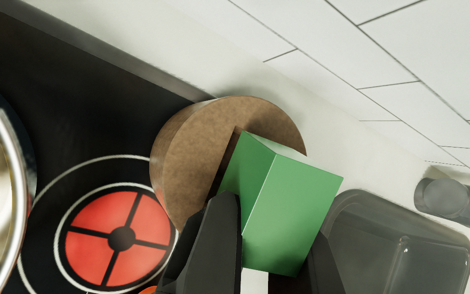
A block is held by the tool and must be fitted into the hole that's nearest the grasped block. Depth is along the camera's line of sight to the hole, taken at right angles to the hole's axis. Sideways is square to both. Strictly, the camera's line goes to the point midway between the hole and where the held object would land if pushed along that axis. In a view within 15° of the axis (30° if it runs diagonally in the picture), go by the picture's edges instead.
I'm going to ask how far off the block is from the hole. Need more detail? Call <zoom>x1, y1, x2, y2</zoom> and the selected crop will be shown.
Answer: <zoom>160, 90, 340, 270</zoom>
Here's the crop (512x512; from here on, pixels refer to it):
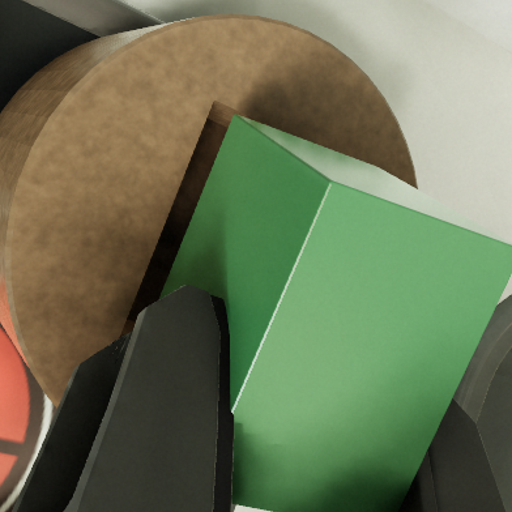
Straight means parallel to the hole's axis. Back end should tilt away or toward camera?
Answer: away
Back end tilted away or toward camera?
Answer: toward
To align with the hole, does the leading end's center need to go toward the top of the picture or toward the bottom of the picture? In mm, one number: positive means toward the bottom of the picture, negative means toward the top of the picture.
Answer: 0
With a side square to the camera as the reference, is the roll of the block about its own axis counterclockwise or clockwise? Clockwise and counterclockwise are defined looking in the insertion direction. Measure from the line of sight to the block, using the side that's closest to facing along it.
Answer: Counterclockwise
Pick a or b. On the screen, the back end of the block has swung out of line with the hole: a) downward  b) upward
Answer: a
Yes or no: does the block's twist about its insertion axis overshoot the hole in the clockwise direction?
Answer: No
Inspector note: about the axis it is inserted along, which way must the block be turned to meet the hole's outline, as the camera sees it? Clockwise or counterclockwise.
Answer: clockwise
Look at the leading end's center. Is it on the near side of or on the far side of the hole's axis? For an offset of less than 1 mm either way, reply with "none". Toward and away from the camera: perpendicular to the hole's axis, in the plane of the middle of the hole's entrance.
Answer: none
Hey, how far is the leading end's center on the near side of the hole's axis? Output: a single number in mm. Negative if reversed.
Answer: 0
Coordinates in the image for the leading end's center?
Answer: [261, 253]
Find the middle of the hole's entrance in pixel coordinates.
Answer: [240, 247]
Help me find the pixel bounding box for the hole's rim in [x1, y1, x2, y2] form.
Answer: [118, 99, 348, 385]
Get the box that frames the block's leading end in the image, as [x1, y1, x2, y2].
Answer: [140, 112, 379, 379]
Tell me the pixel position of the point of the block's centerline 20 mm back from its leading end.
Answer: [307, 308]
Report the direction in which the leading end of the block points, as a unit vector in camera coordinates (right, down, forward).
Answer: [-0.25, -0.25, 0.94]
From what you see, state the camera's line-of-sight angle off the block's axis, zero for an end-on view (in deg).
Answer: 28°
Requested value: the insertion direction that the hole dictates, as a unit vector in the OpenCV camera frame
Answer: [-0.42, -0.09, 0.90]
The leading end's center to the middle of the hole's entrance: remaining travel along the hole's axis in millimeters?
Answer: 7 mm
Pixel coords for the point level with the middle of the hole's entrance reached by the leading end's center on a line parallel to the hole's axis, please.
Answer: [240, 245]
